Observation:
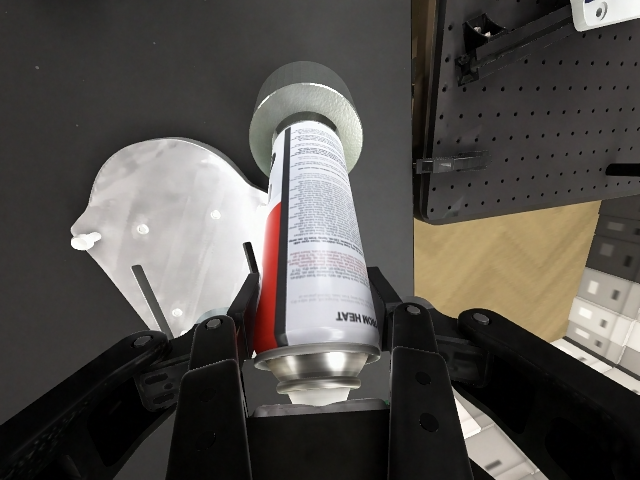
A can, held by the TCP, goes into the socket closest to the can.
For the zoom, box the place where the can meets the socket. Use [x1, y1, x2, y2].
[170, 50, 560, 440]
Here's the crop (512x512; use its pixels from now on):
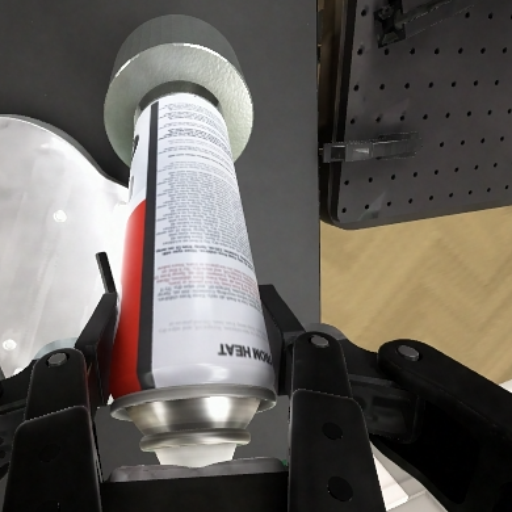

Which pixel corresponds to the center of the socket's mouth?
[180, 128]

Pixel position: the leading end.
[181, 136]

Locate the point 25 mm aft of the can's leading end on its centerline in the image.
[182, 164]

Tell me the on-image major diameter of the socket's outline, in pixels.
92

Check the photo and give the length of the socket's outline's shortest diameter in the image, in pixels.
85

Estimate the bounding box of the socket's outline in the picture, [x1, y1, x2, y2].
[134, 80, 225, 166]

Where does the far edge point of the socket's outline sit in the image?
[182, 166]

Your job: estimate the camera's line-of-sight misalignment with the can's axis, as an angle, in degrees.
34

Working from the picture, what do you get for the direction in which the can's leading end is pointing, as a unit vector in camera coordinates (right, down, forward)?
[-0.06, -0.82, 0.58]

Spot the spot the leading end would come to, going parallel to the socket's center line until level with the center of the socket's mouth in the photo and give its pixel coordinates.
[180, 128]

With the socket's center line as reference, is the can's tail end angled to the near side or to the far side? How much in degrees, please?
3° to the far side

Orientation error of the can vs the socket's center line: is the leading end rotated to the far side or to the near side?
near side

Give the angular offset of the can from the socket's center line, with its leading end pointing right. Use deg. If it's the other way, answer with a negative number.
0
